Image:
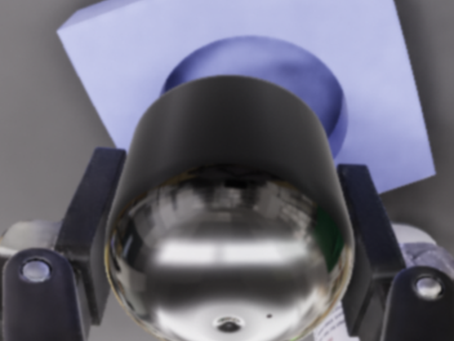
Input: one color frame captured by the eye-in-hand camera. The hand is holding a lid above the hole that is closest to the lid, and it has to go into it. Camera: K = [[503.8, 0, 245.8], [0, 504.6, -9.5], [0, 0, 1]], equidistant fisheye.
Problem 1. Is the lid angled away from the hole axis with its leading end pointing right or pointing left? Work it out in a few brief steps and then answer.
Leading end at (229, 162)
50 mm back along its center line: (228, 314)
If it were straight, that would be at (212, 313)
The difference has a component of 15.7 px right
At about 5.4 px/mm, that's 15.7 / 5.4 = 2.9 mm
Its tail end leans asin(2.9 / 50) = 3° that way, so its leading end points left
Answer: Left
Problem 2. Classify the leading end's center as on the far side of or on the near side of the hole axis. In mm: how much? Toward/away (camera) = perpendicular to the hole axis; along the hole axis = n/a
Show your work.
Leading end at (229, 162), hole at (252, 124)
Gap along the axis ≈ 12.4 mm
Pushed straight in, it lands at (232, 137)
Its miss has a component of 14.0 px to the far side
Scale that way ≈ 2.93 px/mm
Offset = 14.0 / 2.93 = 4.8 mm
Answer: Far side, 4.8 mm
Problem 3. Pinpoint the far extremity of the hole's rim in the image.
(245, 197)
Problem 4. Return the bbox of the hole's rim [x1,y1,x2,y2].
[156, 35, 348, 197]
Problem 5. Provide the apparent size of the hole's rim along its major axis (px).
192 px
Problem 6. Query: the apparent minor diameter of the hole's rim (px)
161 px
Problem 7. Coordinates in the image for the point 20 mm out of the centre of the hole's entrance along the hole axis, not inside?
(249, 166)
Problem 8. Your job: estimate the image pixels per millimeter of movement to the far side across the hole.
3.0
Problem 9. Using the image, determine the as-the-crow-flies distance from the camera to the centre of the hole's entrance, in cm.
14.3 cm
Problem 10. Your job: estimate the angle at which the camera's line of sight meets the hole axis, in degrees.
32 deg
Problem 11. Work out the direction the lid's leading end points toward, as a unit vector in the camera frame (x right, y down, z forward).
[-0.02, -0.29, 0.96]
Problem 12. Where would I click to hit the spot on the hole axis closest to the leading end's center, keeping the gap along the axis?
(250, 149)
